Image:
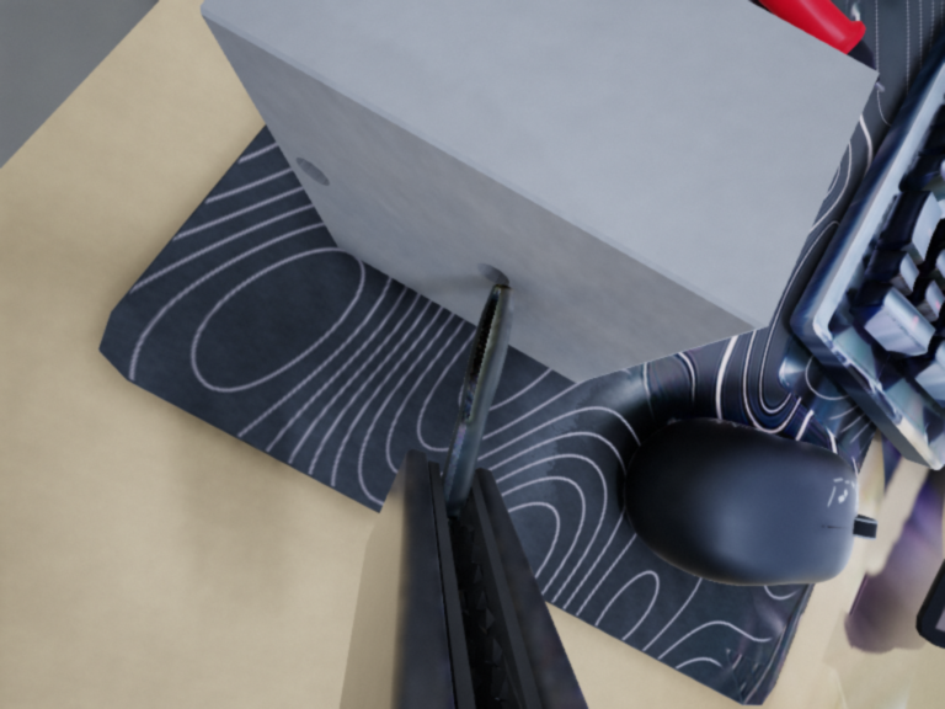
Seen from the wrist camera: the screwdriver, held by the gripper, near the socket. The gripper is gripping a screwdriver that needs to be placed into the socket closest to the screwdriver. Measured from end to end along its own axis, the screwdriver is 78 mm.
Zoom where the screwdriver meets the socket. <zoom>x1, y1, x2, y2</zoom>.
<zoom>340, 230, 530, 420</zoom>
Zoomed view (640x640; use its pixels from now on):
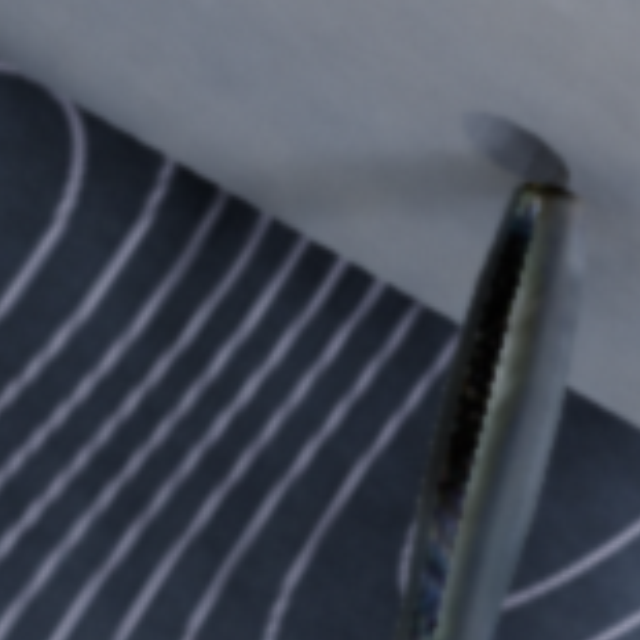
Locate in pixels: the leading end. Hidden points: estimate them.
[551, 200]
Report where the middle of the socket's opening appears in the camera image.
[514, 149]
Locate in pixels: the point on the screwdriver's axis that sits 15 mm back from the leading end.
[491, 430]
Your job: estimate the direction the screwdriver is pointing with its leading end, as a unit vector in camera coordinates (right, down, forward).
[0.25, -0.94, 0.22]
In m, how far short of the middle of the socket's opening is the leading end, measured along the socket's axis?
0.002 m
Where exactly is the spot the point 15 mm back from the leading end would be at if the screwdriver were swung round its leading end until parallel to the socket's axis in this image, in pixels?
[431, 408]
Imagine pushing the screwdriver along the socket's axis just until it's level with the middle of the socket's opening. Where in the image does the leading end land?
[566, 174]
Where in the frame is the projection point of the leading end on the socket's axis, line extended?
[499, 175]
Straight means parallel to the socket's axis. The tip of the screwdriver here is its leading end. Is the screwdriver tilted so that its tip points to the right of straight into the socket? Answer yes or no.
no
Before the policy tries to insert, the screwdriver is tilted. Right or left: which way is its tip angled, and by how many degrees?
Left, 14 degrees
